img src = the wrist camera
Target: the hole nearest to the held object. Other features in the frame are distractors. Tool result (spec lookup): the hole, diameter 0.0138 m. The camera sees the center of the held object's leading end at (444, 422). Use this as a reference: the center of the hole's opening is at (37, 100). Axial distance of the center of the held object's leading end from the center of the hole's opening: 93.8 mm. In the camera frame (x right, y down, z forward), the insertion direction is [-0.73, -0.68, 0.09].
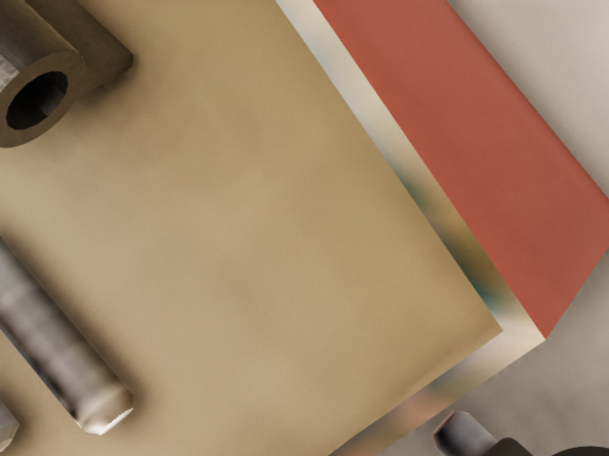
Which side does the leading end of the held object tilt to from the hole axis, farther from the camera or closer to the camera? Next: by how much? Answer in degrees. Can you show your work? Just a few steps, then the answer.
If it were straight, the held object would be seen about 92° from end-on
It's seen about 100° from end-on
Its tail end leans 100 - 92 = 8° farther from the camera, so its leading end points closer to the camera
=> 8° closer
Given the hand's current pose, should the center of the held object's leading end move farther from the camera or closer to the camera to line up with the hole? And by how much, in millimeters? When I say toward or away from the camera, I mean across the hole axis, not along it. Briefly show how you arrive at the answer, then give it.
Leading end at (444, 422), hole at (37, 100)
Gap along the axis ≈ 93.8 mm
Pushed straight in, it lands at (74, 71)
Its miss has a component of 4.7 px farther from the camera
Scale that way ≈ 2.71 px/mm
Offset = 4.7 / 2.71 = 1.7 mm
=> 1.7 mm closer
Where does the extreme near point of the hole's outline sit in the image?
(22, 87)
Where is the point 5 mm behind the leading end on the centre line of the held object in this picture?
(464, 442)
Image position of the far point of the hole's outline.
(51, 113)
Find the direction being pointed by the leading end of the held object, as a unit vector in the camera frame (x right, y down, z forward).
[-0.72, -0.70, -0.03]
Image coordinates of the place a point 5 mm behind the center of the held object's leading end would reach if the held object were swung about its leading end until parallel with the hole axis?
(465, 442)
